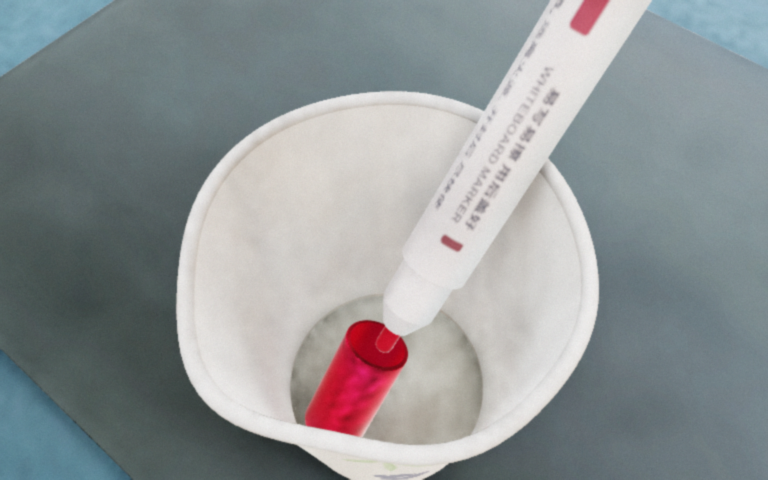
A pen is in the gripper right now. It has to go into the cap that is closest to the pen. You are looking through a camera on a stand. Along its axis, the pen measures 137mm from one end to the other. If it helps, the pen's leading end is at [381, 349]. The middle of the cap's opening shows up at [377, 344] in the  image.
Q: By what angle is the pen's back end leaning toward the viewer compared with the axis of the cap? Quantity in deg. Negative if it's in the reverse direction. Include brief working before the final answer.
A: If it were straight, the pen would be seen about 49° from end-on
It's seen about 56° from end-on
Its back end leans 56 - 49 = 7° away from the viewer, so its leading end points toward the viewer
=> -7
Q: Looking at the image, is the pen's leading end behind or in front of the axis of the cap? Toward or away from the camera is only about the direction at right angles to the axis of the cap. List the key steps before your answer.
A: Leading end at [381, 349], cap at [377, 344]
Gap along the axis ≈ 4.3 mm
Pushed straight in, it lands at [374, 361]
Its miss has a component of 17.4 px toward the viewer
Scale that way ≈ 2.93 px/mm
Offset = 17.4 / 2.93 = 5.9 mm
=> in front
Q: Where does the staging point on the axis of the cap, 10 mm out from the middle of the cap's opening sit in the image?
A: [394, 314]
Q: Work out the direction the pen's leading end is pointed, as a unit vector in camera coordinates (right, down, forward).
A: [-0.45, 0.78, 0.44]
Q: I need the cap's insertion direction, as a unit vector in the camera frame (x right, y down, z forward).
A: [-0.38, 0.76, 0.54]
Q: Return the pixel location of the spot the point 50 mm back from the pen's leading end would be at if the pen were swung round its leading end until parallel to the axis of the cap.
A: [484, 164]
